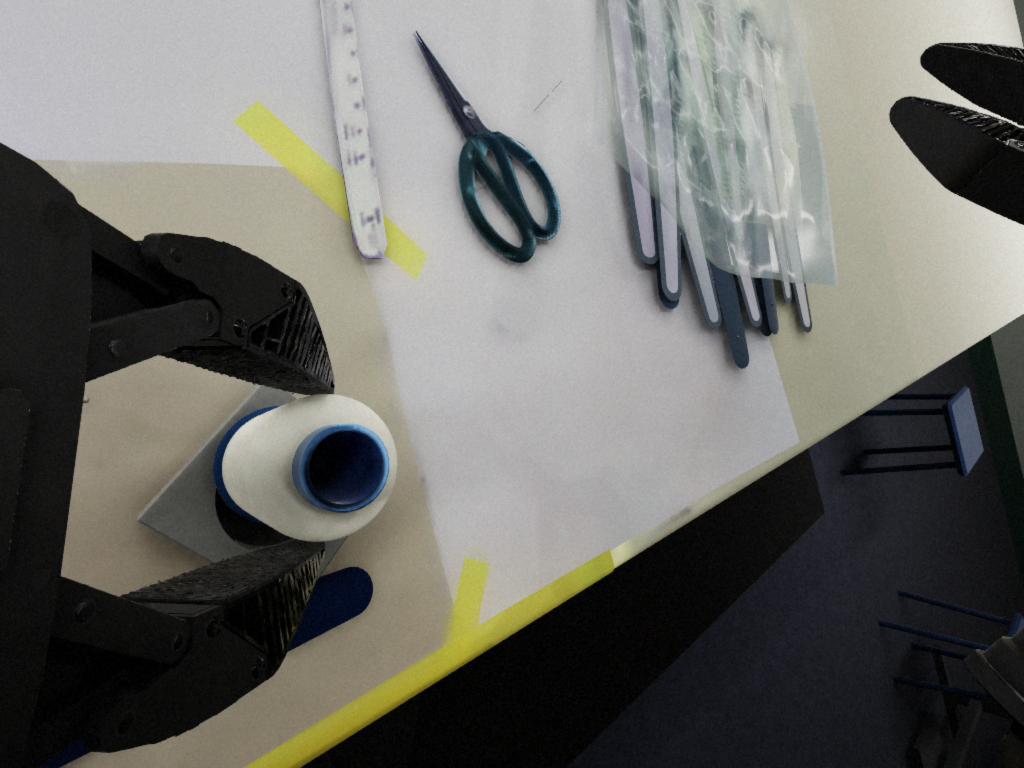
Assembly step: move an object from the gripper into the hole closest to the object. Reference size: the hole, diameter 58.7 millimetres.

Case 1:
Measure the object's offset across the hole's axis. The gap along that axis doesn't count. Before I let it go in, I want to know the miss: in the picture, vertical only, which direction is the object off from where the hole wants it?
Up
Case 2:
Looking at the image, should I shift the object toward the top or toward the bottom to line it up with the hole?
Shift it toward the bottom of the image.
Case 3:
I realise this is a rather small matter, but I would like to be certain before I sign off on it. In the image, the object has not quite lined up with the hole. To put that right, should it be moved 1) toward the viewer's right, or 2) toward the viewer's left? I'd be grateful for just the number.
1
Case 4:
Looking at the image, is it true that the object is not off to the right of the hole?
Yes
